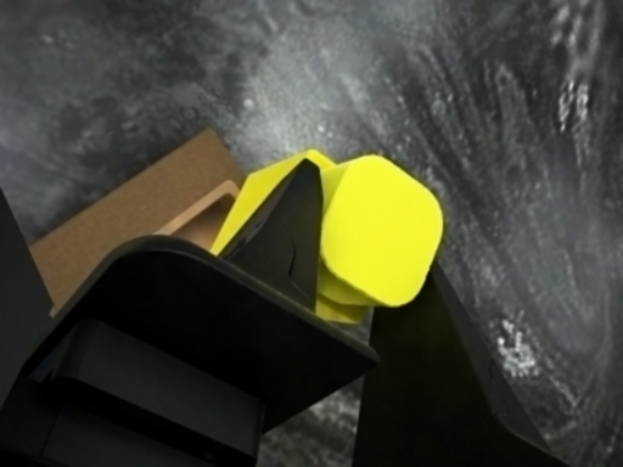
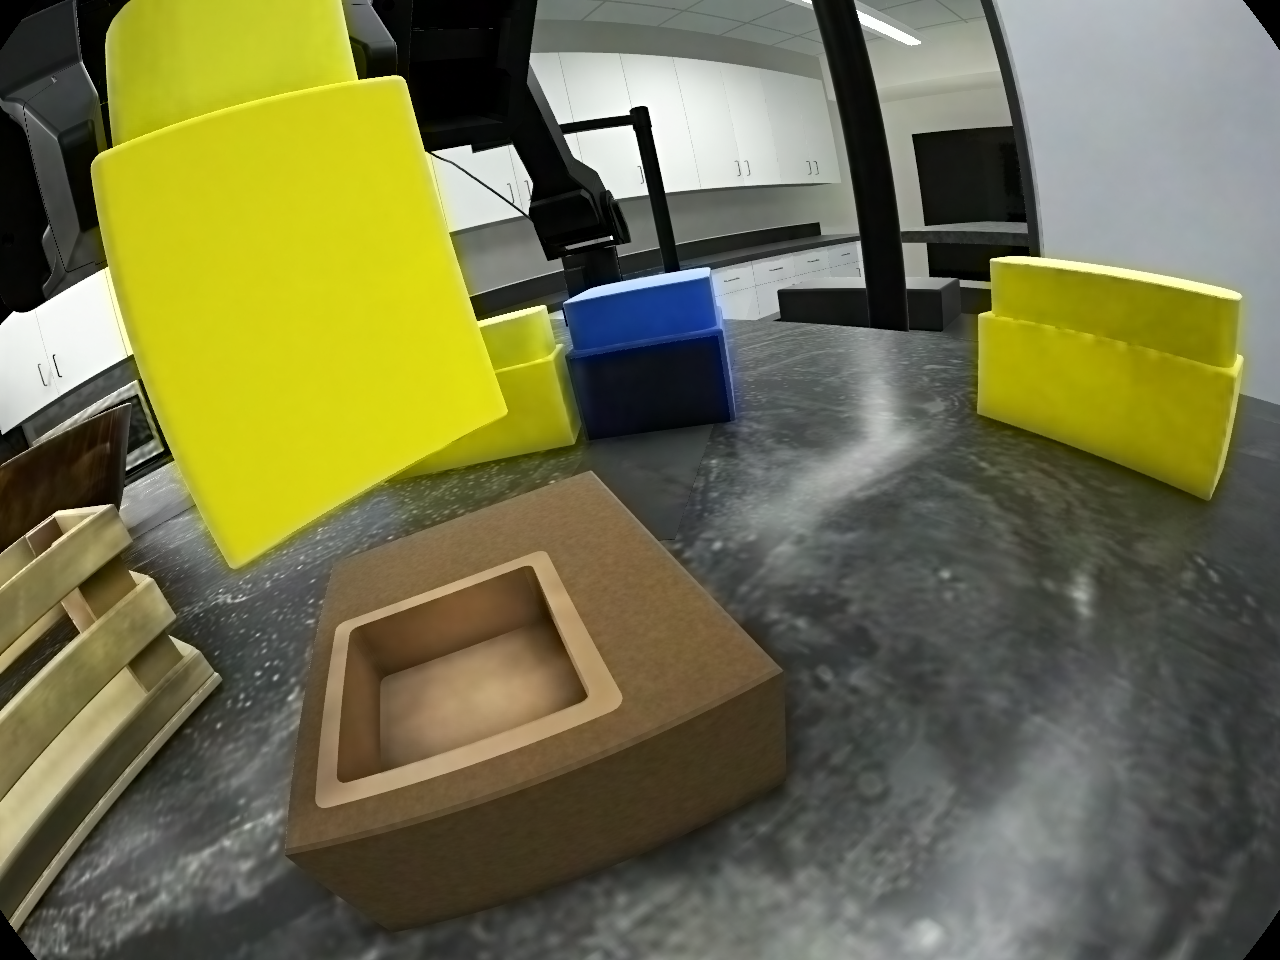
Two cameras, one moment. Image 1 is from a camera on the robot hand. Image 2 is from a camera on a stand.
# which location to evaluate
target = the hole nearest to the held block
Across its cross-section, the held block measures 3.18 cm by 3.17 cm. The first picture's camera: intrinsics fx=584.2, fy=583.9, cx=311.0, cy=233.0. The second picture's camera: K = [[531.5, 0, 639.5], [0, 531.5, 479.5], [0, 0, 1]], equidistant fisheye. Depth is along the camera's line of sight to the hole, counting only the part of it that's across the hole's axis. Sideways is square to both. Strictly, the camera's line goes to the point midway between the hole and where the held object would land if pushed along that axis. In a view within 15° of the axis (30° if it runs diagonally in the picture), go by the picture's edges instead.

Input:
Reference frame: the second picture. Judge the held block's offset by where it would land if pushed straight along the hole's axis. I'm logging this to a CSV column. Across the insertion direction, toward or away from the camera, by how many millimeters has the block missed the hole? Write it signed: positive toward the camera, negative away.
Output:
4
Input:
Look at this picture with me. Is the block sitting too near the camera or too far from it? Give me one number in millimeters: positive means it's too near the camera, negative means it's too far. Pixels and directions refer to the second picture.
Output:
+4 mm
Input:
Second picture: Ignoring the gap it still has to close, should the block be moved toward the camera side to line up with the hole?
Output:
No
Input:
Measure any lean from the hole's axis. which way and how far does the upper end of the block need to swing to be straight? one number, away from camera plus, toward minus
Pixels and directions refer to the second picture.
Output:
-3°
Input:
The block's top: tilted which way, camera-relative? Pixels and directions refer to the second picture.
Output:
Away from the camera.
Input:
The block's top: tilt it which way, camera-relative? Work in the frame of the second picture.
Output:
Toward the camera.
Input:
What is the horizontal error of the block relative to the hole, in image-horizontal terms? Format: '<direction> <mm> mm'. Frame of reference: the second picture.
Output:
left 1 mm
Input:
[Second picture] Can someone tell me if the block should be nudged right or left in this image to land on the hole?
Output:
It should be nudged right.
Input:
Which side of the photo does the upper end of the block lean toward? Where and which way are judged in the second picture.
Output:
The left.
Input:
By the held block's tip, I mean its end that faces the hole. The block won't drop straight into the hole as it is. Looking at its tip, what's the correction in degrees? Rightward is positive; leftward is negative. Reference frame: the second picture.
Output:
-2°
